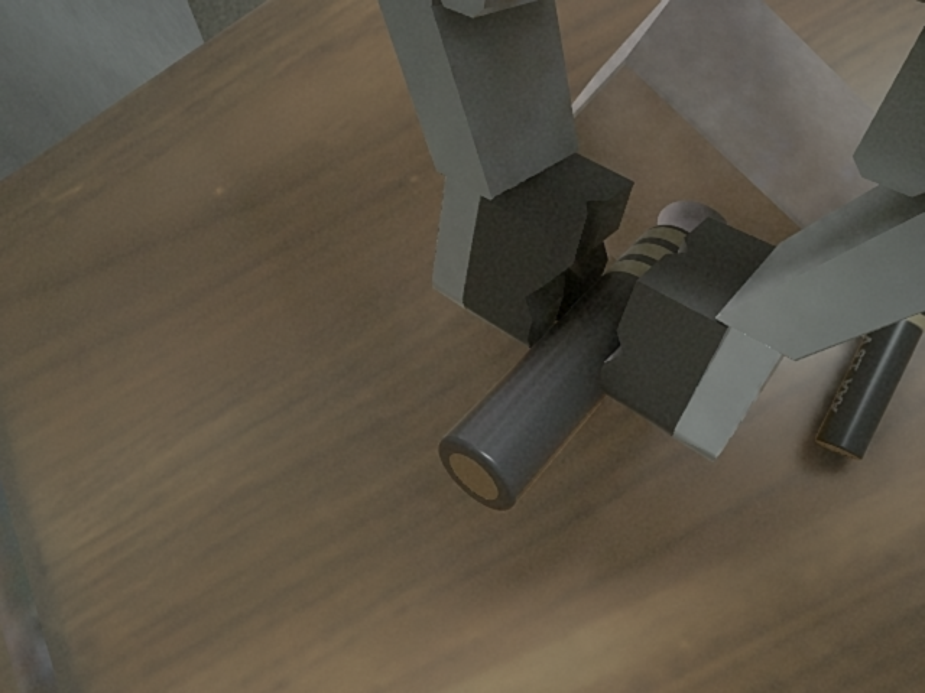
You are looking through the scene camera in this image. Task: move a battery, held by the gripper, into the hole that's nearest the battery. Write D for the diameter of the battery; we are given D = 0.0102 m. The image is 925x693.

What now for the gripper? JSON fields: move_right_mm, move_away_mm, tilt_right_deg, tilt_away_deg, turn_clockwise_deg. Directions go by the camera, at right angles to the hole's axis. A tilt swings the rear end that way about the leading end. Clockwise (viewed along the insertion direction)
{"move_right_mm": 0.4, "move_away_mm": 3.9, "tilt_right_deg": 9, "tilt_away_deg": 6, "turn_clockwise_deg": 0}

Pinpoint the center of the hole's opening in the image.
(693, 230)

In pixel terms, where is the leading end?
(677, 252)

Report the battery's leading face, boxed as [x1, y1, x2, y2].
[643, 219, 713, 284]

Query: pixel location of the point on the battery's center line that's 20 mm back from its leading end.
(599, 338)

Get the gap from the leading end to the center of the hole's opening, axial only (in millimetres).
9 mm

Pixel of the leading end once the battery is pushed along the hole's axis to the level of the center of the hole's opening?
(700, 211)
